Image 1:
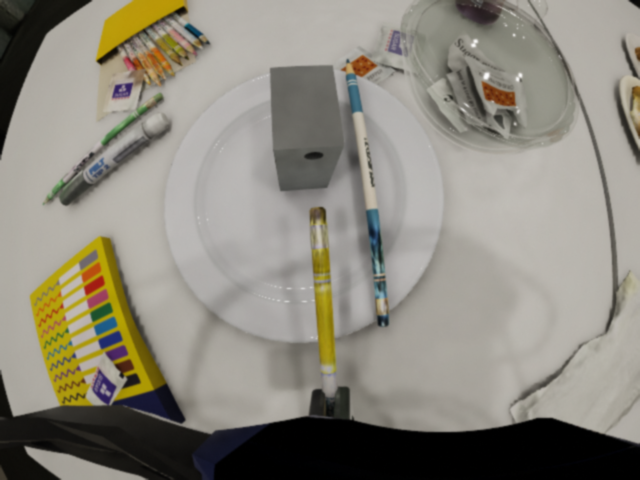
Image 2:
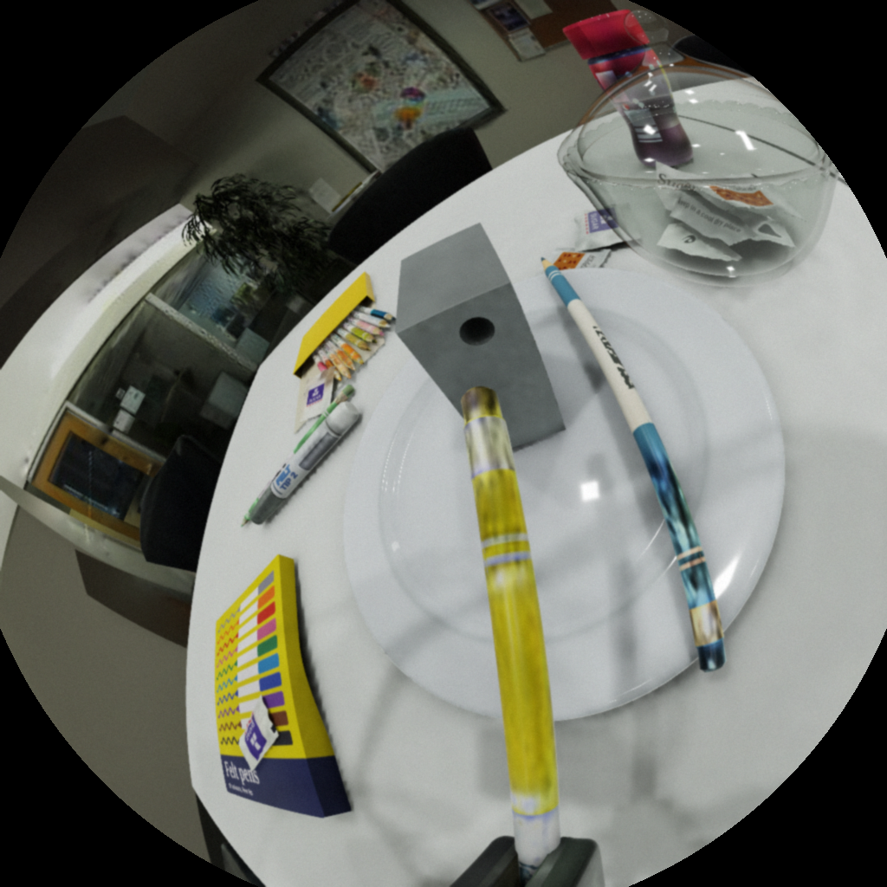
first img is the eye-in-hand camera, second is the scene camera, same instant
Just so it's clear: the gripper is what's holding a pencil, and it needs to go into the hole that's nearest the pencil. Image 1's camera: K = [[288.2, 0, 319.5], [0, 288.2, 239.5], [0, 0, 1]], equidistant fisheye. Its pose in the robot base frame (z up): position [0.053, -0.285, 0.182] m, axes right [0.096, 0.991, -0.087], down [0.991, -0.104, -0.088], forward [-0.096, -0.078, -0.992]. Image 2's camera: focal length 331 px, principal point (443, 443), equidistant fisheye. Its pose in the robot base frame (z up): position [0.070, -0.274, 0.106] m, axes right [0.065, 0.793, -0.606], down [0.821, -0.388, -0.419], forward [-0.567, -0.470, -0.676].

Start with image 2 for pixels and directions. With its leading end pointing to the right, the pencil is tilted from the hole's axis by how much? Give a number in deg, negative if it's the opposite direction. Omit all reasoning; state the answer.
-0.8

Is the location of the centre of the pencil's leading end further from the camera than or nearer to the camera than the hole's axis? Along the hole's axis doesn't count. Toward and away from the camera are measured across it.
nearer

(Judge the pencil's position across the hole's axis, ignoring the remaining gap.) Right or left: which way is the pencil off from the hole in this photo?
It's off to the left.

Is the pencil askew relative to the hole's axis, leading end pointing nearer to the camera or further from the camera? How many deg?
nearer, 6.6°
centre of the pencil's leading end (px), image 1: (317, 207)
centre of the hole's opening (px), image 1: (313, 155)
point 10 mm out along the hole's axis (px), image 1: (315, 176)
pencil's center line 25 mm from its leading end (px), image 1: (321, 267)
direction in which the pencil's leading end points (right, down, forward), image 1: [-0.07, -1.00, -0.02]
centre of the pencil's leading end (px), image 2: (478, 394)
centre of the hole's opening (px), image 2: (477, 331)
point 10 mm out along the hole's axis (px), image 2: (483, 357)
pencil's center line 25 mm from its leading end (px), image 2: (502, 527)
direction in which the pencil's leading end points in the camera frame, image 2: [-0.10, -0.88, 0.47]
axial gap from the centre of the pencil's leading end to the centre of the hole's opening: 25 mm
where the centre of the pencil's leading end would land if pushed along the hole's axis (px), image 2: (463, 318)
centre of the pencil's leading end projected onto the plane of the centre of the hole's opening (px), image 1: (311, 151)
